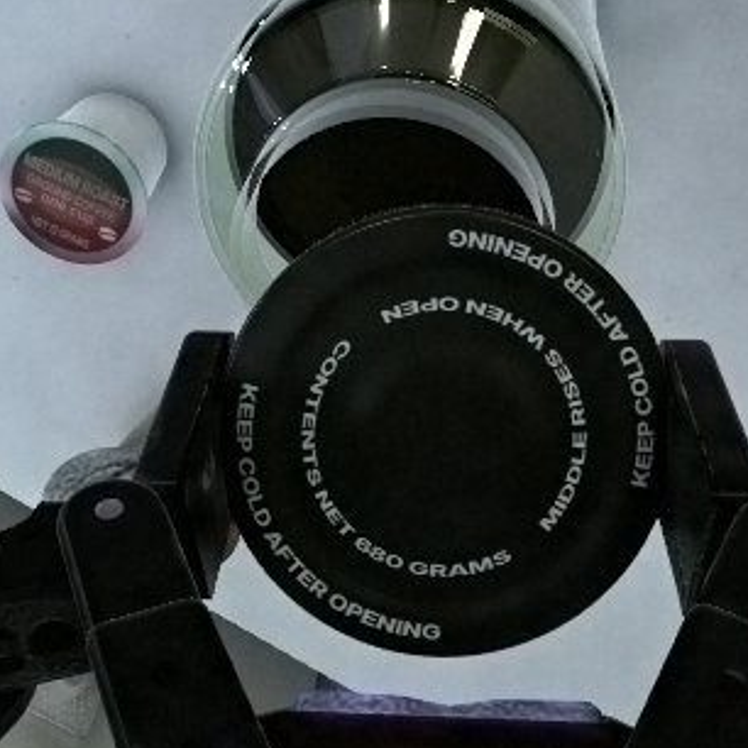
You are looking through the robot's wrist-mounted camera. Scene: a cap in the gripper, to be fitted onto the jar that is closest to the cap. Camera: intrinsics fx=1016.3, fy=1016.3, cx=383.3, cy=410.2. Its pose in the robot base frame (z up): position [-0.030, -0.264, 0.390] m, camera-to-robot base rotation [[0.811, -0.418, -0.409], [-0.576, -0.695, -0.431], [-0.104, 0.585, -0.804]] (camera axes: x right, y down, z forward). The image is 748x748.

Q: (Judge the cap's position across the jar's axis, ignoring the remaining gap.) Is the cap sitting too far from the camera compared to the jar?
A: Yes
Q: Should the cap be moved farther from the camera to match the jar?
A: No
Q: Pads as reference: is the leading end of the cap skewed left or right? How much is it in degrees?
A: 0°
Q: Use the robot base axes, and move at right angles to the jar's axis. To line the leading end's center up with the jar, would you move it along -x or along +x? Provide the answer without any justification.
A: -x
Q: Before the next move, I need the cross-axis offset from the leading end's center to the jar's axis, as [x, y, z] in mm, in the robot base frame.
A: [-7.0, 11.0, 0.0]
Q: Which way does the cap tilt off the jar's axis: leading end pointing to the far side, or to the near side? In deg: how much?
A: 27° to the far side
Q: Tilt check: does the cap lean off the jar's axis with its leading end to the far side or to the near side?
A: Far side
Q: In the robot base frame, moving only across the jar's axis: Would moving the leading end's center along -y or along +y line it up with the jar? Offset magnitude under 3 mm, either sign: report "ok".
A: +y
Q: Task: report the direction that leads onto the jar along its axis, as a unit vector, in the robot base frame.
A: [0.00, 0.00, -1.00]
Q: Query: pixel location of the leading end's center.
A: (442, 428)
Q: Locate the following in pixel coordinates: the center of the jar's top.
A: (390, 265)
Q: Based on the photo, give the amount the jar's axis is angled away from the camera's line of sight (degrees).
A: 28
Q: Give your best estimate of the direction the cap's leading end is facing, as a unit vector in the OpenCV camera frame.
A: [0.04, -0.15, 0.99]
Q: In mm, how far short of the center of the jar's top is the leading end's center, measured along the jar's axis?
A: 42.2 mm
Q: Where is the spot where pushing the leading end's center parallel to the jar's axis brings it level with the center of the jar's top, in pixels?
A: (455, 292)
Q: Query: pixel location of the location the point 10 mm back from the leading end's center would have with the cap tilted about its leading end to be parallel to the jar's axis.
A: (438, 470)
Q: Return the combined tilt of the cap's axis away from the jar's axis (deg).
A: 27
